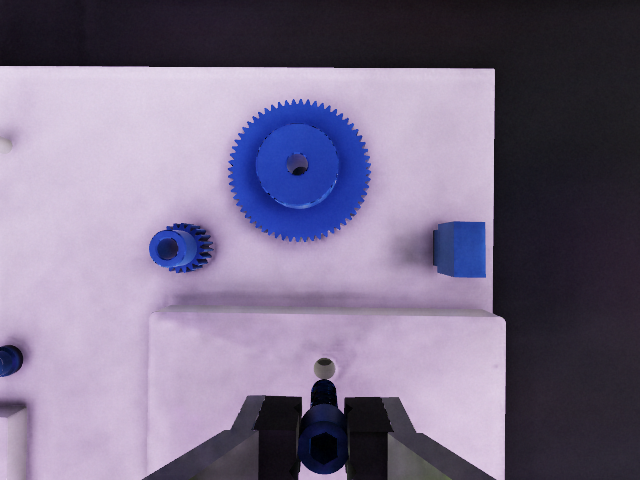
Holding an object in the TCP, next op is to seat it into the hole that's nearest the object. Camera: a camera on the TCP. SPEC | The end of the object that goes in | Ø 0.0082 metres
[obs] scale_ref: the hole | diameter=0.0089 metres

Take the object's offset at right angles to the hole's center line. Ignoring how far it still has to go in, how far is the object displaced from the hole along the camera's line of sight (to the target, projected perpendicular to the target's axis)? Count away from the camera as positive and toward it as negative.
-4.4 mm
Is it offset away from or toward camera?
Toward
